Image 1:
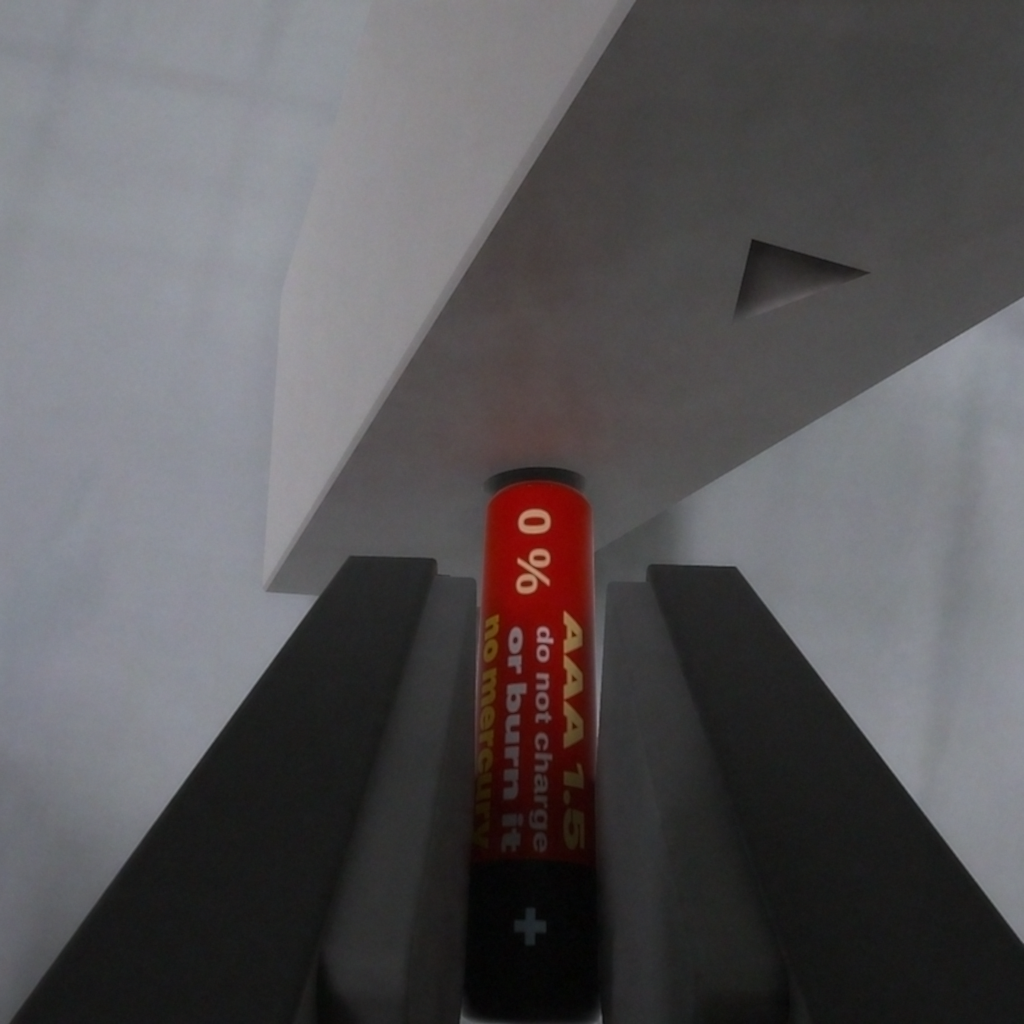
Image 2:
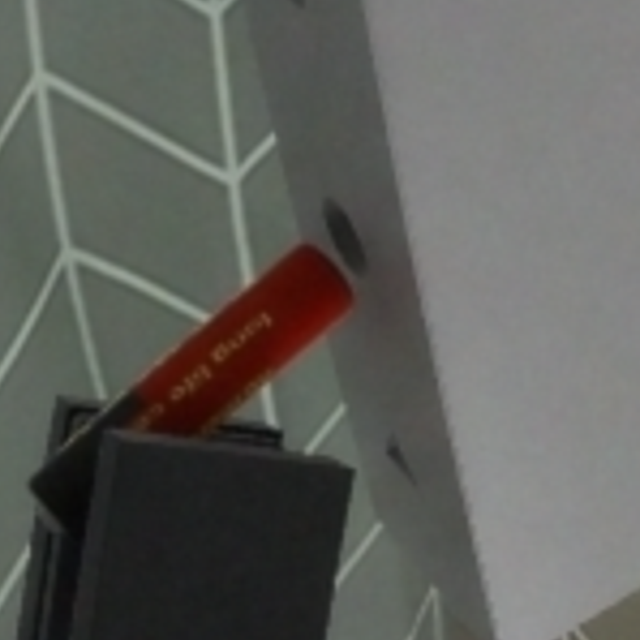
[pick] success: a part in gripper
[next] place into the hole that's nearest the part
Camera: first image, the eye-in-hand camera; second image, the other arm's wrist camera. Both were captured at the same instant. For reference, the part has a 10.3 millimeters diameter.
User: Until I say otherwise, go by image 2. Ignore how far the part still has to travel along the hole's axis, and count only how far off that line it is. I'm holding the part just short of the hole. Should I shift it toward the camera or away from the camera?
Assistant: I should shift it toward the camera.
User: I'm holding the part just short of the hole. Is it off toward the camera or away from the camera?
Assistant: It's off away from the camera.
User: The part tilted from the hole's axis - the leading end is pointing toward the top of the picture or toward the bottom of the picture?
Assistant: up
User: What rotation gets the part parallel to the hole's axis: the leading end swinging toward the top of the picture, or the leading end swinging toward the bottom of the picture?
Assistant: down
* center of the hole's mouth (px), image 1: [534, 487]
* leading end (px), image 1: [539, 504]
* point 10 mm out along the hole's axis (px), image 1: [539, 582]
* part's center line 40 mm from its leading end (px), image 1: [530, 969]
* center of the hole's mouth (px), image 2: [344, 238]
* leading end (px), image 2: [331, 271]
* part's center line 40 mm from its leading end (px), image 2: [73, 496]
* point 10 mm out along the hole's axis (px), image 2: [270, 276]
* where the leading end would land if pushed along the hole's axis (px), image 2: [352, 260]
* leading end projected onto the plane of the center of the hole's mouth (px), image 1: [538, 476]
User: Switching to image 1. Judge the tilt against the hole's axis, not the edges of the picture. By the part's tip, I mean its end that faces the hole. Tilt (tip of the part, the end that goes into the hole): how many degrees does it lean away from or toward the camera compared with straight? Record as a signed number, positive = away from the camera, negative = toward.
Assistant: 12°
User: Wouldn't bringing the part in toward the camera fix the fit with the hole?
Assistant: No
